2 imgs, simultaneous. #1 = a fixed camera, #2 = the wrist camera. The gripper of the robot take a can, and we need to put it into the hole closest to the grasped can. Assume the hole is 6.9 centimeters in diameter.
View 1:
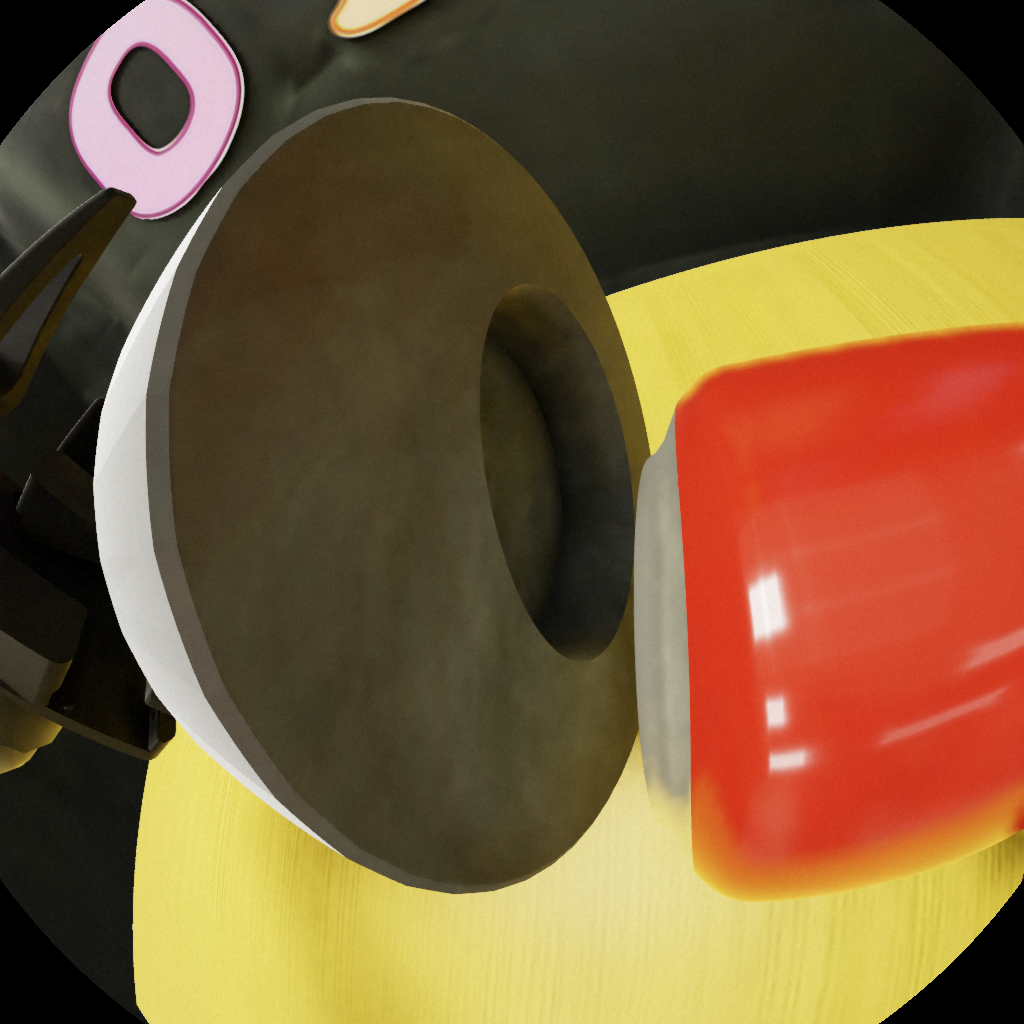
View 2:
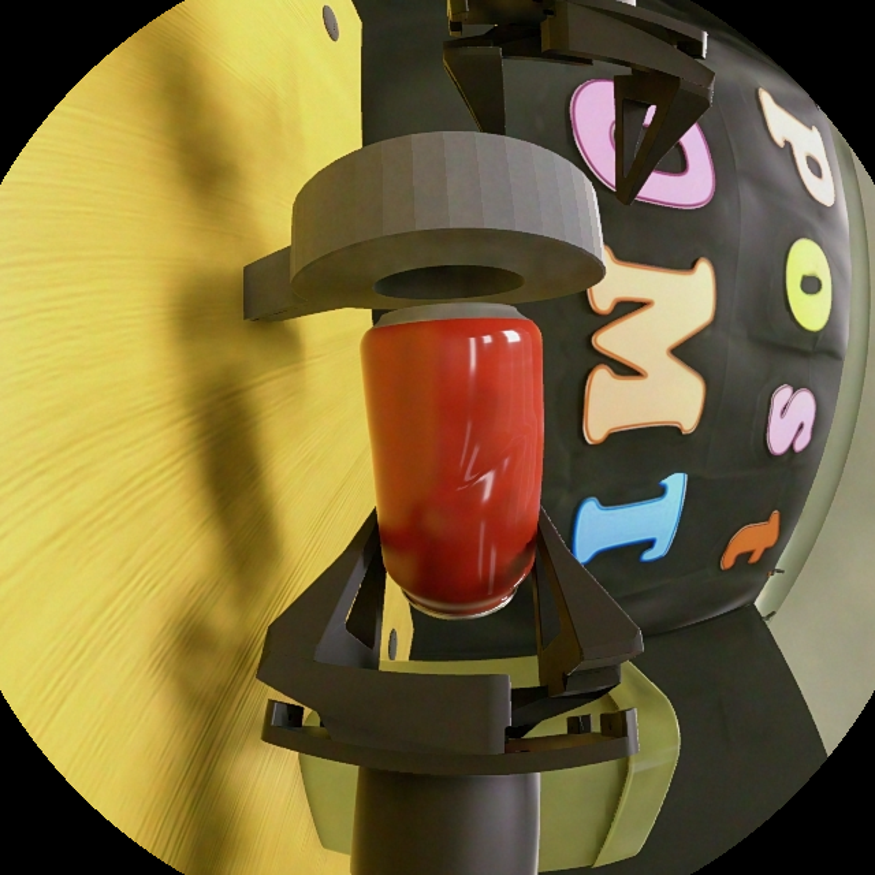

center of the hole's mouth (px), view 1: [585, 467]
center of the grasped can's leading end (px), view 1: [673, 640]
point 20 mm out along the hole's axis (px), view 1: [693, 451]
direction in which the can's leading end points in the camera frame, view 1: [-0.87, 0.15, 0.46]
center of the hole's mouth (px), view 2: [448, 285]
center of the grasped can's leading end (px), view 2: [448, 310]
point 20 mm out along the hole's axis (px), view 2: [451, 328]
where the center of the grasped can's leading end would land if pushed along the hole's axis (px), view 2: [446, 266]
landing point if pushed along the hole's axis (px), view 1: [559, 640]
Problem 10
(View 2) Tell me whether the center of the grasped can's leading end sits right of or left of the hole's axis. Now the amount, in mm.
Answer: 1 mm left
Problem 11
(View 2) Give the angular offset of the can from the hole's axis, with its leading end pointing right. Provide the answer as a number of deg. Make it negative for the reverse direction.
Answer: 0
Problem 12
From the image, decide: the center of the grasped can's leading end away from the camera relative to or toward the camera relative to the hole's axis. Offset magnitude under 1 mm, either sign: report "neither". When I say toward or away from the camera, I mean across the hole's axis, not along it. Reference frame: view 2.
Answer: toward
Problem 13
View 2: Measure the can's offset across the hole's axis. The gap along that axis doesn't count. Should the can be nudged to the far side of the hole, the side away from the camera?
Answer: Yes
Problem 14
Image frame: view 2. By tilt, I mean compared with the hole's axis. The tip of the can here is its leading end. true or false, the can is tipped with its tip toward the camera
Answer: true
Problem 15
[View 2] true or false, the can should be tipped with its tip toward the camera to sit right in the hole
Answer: false
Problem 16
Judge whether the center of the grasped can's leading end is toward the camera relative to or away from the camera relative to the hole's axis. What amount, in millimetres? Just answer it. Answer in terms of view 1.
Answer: 18 mm toward
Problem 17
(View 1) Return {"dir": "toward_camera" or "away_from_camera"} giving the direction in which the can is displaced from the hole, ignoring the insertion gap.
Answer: {"dir": "toward_camera"}
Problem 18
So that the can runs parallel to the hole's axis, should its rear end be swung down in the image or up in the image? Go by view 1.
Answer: down
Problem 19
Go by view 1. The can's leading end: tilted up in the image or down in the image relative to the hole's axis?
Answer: down
